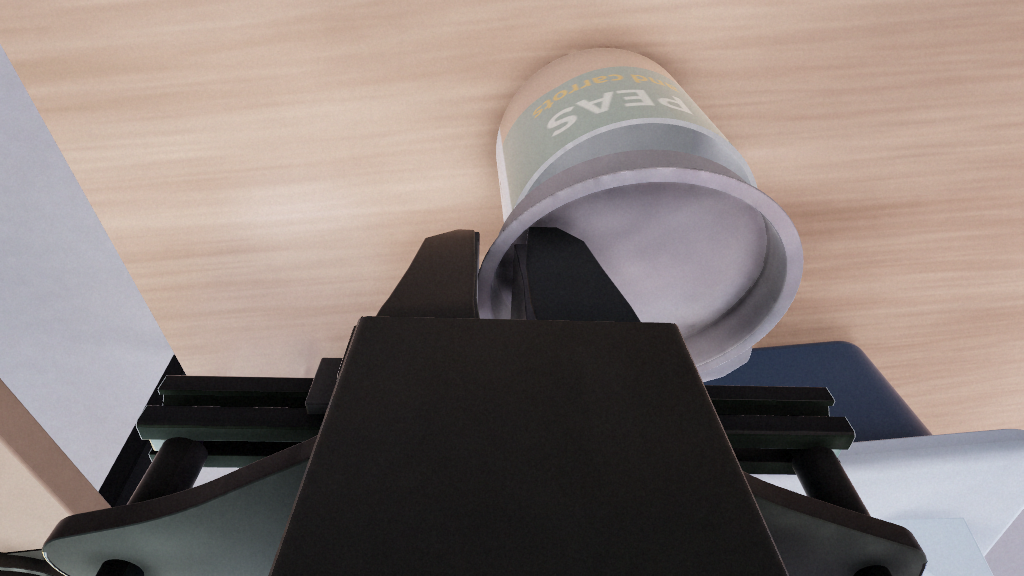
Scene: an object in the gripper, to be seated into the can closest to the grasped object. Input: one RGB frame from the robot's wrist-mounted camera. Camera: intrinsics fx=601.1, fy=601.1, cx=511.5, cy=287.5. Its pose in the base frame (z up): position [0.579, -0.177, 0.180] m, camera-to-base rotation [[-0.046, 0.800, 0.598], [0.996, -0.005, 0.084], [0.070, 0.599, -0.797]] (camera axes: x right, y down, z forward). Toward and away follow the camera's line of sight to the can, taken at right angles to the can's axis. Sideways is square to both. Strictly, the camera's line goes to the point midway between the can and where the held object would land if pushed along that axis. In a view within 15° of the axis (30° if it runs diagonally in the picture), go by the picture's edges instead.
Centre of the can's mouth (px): [633, 240]
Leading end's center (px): [627, 264]
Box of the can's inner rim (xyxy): [512, 123, 754, 331]
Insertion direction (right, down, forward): [-0.07, -0.60, 0.80]
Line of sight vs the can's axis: 36°
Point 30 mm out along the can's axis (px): [666, 316]
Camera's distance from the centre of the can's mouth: 15.3 cm
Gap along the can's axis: 17.7 mm
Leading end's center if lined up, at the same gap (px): [651, 282]
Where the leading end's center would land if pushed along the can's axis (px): [611, 222]

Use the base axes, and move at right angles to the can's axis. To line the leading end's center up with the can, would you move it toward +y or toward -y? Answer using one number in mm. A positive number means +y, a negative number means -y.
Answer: +6.2

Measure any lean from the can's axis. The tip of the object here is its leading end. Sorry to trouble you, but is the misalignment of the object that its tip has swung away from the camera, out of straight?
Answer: No

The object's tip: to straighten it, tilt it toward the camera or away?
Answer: Away, by 8°.

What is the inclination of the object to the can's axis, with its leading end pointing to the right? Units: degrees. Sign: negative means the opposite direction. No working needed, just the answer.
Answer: +7

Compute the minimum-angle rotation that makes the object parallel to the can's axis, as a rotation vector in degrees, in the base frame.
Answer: [-3, -10, 0]

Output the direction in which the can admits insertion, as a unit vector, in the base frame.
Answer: [0.00, 0.00, -1.00]

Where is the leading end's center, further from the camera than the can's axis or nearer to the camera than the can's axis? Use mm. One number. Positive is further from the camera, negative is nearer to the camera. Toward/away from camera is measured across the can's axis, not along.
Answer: -7.3

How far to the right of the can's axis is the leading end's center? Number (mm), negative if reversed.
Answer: -3.2

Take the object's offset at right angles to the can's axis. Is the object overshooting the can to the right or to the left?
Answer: left
